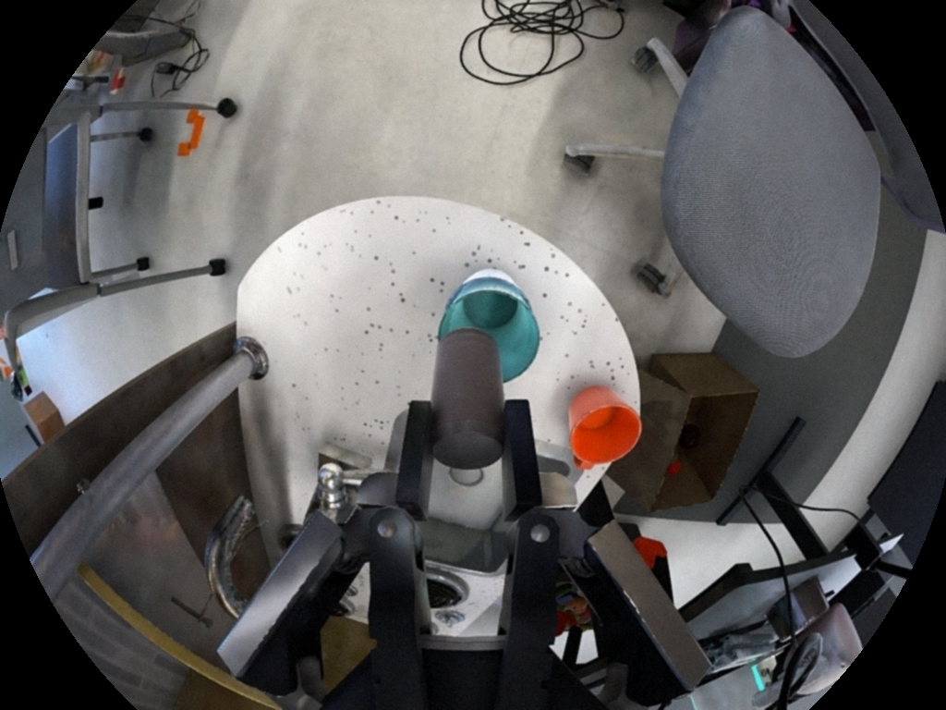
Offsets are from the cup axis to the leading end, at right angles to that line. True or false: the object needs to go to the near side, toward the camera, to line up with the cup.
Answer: True

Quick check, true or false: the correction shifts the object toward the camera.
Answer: True

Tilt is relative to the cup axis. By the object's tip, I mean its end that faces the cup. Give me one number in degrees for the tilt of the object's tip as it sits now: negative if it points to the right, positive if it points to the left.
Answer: +5.6°

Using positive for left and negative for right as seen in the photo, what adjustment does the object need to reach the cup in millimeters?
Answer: -9.0 mm

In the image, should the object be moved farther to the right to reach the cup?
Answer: Yes

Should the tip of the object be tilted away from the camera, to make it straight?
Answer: Yes
